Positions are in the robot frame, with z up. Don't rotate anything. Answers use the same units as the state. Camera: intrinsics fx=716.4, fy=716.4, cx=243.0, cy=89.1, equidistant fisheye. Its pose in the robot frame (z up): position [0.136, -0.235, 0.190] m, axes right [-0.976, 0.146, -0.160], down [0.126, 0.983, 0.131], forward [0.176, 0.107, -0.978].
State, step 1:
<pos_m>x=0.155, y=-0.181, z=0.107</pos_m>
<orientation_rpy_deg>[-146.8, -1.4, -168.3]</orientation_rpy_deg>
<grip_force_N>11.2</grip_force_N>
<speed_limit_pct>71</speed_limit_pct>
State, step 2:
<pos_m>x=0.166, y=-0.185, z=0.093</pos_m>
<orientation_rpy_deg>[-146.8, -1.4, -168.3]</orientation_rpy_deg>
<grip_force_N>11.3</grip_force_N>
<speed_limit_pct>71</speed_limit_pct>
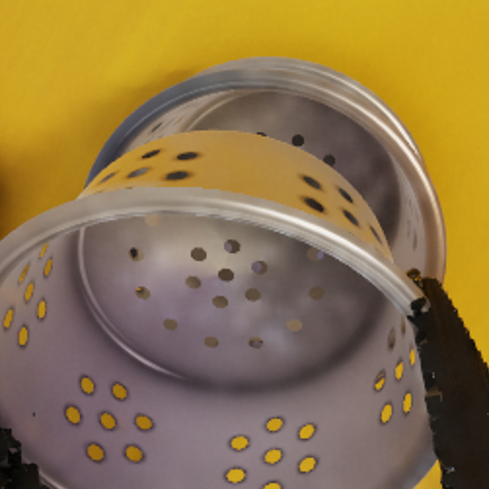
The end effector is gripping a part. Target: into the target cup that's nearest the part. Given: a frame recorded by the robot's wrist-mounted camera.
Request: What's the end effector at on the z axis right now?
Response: 0.093
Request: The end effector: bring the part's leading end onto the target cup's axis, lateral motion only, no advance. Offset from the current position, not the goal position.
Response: x=-0.004, y=0.001, z=0.000
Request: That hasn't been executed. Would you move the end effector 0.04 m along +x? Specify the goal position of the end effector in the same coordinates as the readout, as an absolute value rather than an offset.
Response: x=0.206, y=-0.185, z=0.093
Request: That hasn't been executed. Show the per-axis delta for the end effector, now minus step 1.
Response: x=0.011, y=-0.004, z=-0.014
